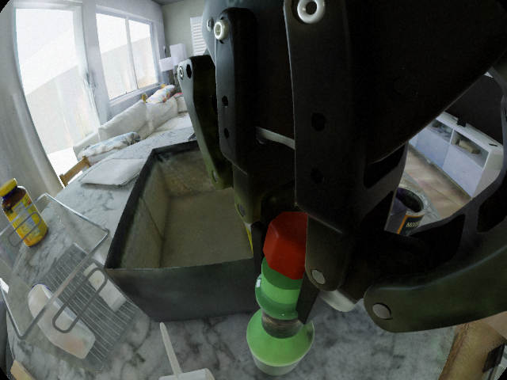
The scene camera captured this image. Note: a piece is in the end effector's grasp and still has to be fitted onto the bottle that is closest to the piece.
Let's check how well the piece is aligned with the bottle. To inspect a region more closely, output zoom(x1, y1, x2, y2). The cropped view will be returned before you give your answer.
zoom(220, 200, 350, 330)
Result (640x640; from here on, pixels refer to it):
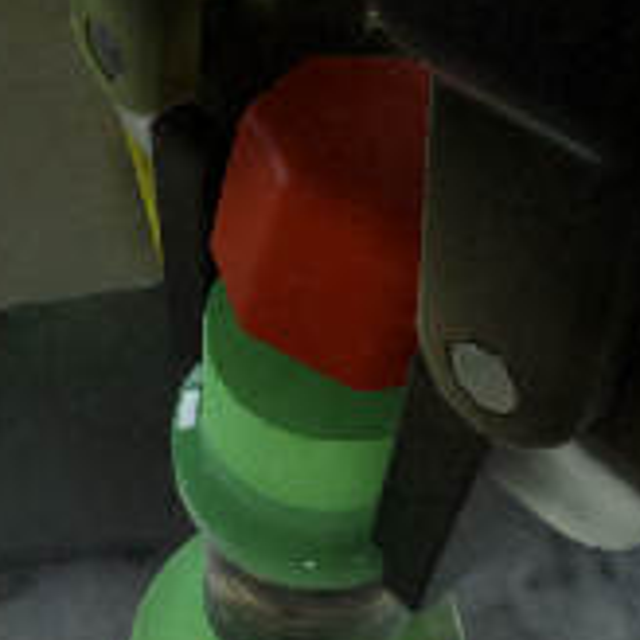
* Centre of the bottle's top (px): [342, 322]
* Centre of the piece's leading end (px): [364, 275]
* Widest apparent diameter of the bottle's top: 276 px
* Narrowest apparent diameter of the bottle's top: 226 px
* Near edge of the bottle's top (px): [325, 443]
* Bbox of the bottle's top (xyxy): [204, 218, 479, 444]
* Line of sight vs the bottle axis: 35.1°
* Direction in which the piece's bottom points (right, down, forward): [-0.15, 0.90, 0.41]
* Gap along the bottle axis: 0.004 m
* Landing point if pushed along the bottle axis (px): [361, 303]
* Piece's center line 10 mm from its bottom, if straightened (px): [375, 188]
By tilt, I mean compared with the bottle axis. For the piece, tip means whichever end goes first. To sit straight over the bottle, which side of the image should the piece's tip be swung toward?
Right
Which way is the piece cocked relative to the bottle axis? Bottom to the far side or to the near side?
Near side
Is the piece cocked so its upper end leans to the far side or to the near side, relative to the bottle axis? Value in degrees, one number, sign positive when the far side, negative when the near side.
12.5
